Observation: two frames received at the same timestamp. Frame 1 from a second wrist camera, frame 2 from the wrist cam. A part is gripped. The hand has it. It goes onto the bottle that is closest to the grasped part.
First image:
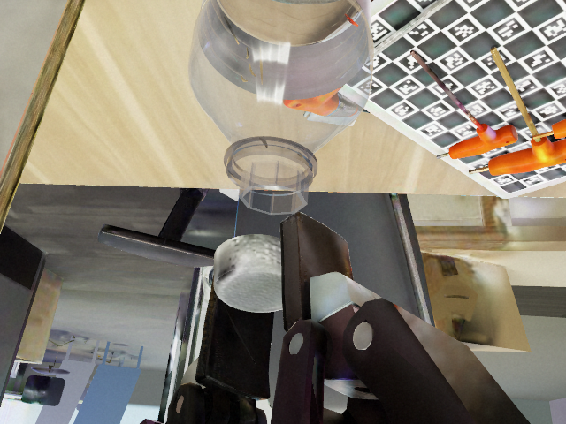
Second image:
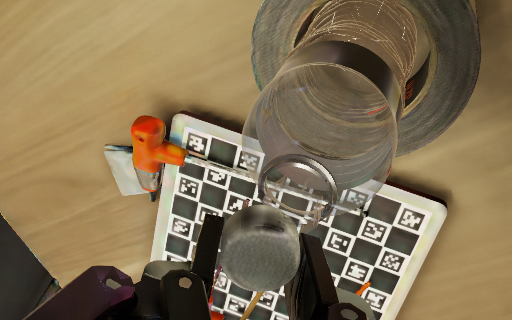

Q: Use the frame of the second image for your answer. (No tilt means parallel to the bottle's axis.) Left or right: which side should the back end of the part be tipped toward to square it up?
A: Left

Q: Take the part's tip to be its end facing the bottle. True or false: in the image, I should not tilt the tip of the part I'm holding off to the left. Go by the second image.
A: True

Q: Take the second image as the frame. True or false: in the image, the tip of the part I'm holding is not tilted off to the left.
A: False

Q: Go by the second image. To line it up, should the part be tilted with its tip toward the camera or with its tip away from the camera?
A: Tilt it 6° with its tip toward the camera.

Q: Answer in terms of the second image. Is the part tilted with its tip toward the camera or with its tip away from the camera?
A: It's tilted 6° with its tip away from the camera.

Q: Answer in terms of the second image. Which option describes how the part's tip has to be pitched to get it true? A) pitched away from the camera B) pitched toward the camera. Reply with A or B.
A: B

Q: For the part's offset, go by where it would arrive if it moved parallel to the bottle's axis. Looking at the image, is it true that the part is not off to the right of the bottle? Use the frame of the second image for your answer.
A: Yes

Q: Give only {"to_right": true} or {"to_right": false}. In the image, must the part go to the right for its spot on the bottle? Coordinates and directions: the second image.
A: {"to_right": true}
